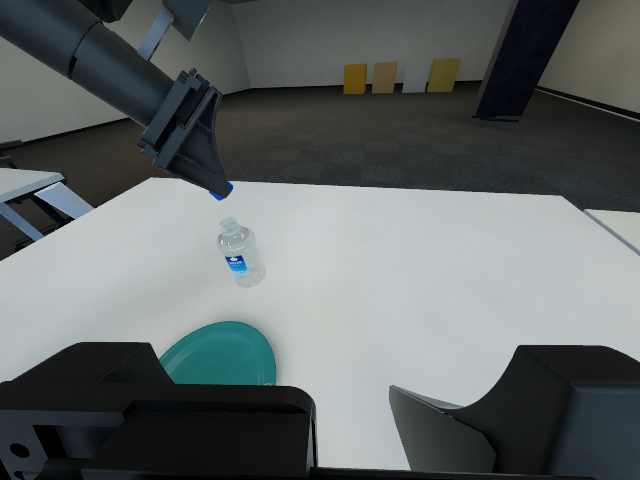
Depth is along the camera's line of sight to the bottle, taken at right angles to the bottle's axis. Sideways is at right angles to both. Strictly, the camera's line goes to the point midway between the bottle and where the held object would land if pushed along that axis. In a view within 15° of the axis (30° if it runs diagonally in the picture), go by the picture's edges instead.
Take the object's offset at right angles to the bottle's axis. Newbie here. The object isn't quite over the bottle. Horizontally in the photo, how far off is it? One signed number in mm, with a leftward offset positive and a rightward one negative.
-11.5 mm
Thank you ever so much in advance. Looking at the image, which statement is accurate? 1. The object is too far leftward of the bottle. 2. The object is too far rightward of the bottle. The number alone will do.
2
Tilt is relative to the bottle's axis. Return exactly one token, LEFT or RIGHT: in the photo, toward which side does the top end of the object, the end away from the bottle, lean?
LEFT
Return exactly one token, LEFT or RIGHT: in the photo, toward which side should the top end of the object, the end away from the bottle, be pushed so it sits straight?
RIGHT
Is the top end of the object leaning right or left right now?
Left
